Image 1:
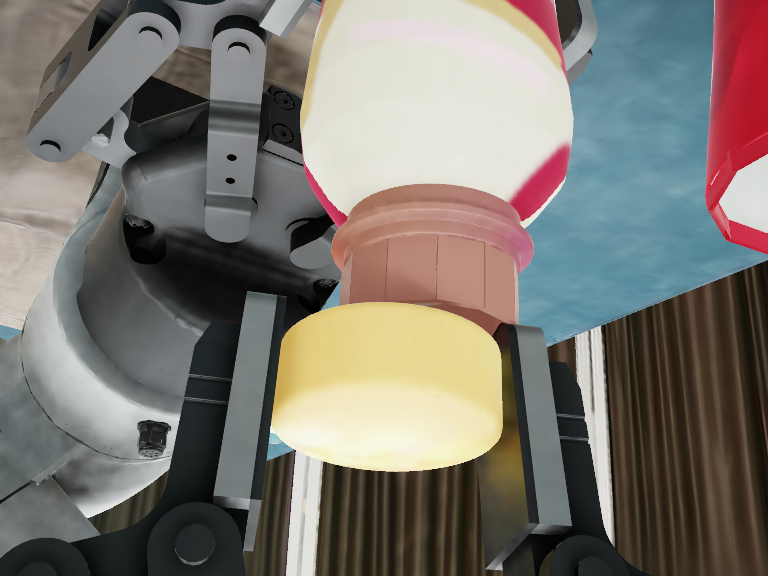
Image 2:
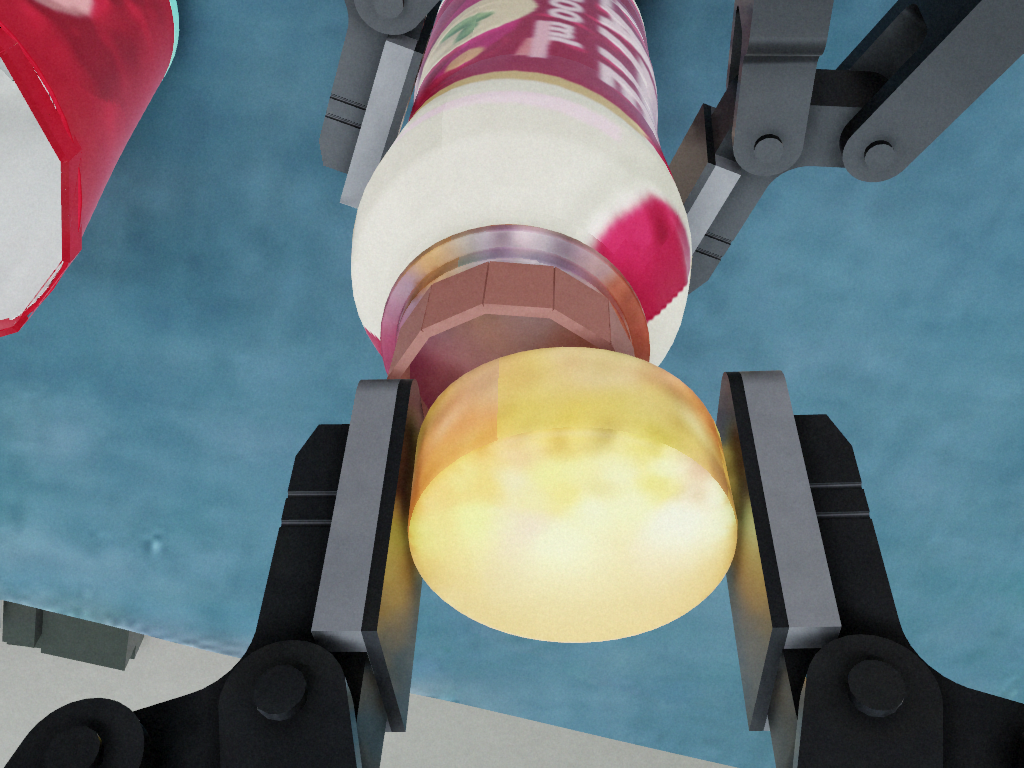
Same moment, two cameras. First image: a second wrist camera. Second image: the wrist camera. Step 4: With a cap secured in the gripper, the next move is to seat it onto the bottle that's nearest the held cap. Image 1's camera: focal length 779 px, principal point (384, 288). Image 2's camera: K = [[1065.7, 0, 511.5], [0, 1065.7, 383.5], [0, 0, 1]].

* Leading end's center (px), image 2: (566, 455)
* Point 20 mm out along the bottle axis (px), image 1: (423, 443)

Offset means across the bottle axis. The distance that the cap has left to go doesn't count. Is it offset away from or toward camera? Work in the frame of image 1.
Toward

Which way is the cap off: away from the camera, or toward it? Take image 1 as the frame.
toward

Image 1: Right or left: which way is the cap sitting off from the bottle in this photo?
left
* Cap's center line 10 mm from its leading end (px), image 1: (389, 401)
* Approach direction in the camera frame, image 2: [0.03, -0.54, 0.84]

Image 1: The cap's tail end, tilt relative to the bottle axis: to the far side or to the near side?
Near side

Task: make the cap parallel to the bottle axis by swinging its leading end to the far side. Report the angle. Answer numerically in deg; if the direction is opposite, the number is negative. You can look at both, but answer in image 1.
-7
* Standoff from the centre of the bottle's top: 5 mm
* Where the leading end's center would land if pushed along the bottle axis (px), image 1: (393, 324)

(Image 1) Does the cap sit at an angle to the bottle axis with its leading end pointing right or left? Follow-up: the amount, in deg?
Left, 1°

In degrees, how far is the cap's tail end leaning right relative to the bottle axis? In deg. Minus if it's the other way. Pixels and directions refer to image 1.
1
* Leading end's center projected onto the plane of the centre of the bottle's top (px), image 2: (566, 435)
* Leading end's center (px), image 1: (391, 348)
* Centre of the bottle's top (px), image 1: (427, 335)
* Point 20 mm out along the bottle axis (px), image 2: (505, 513)
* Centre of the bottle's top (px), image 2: (510, 414)
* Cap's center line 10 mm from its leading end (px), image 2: (567, 513)

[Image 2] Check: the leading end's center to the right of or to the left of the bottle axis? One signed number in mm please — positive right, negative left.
7

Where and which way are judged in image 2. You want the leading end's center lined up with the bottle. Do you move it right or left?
Left
